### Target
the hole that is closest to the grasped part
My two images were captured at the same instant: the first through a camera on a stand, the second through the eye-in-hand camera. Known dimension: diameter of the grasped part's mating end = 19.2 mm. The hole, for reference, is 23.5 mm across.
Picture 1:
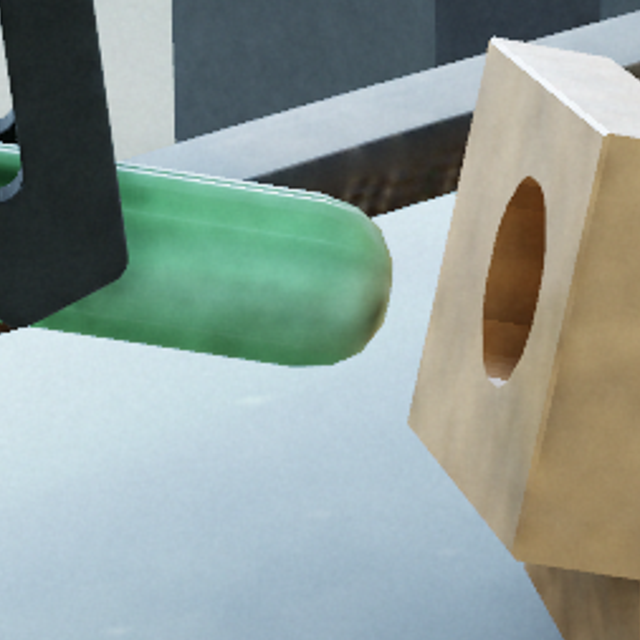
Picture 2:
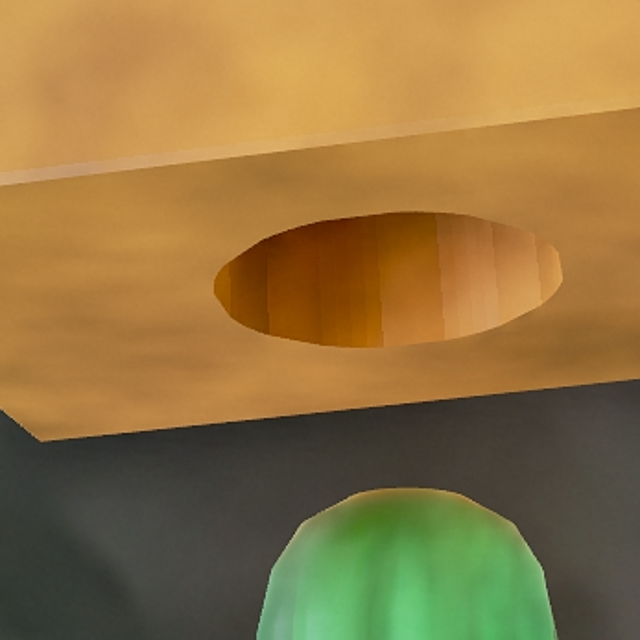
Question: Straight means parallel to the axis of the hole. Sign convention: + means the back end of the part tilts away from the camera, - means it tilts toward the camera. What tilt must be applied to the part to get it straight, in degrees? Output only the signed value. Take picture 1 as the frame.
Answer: -4
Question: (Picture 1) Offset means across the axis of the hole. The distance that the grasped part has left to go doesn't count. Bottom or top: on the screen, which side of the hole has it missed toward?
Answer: bottom
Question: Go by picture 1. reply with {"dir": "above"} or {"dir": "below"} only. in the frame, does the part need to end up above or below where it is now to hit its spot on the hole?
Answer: {"dir": "above"}
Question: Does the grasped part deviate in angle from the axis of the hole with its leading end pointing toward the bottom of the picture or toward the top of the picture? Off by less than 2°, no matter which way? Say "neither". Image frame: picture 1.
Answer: neither
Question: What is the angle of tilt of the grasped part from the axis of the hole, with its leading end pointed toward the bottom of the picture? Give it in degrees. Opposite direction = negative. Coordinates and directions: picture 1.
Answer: -1
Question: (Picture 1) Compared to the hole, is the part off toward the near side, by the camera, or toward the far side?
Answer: Toward the far side, 0.8 mm.
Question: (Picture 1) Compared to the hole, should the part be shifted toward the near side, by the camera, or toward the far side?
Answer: Toward the near side, 0.8 mm.
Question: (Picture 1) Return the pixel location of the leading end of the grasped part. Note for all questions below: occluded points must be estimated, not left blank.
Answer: x=388, y=293
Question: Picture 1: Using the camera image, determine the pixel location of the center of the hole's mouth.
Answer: x=513, y=281
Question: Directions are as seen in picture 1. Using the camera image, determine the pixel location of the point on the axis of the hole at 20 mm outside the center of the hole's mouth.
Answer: x=340, y=252
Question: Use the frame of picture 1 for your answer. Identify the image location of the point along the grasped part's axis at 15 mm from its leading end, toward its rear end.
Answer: x=256, y=272
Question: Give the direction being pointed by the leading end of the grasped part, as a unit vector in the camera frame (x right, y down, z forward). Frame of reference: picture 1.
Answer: [0.98, 0.16, 0.16]
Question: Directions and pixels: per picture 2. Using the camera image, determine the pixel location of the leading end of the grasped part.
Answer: x=407, y=496
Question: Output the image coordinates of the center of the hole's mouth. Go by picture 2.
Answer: x=389, y=286
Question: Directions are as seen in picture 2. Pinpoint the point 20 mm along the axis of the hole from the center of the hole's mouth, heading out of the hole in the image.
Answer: x=407, y=578
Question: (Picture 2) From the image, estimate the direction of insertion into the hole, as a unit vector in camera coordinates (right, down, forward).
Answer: [-0.06, -0.91, 0.40]
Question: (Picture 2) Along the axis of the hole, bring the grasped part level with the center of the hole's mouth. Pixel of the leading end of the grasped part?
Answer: x=395, y=305
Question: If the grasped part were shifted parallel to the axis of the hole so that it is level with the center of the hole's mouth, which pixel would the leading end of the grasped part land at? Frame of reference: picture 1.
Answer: x=506, y=312
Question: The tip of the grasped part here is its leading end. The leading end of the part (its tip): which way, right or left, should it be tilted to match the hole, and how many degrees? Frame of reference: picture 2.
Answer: Left, 4°
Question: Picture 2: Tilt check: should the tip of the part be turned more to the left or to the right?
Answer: left
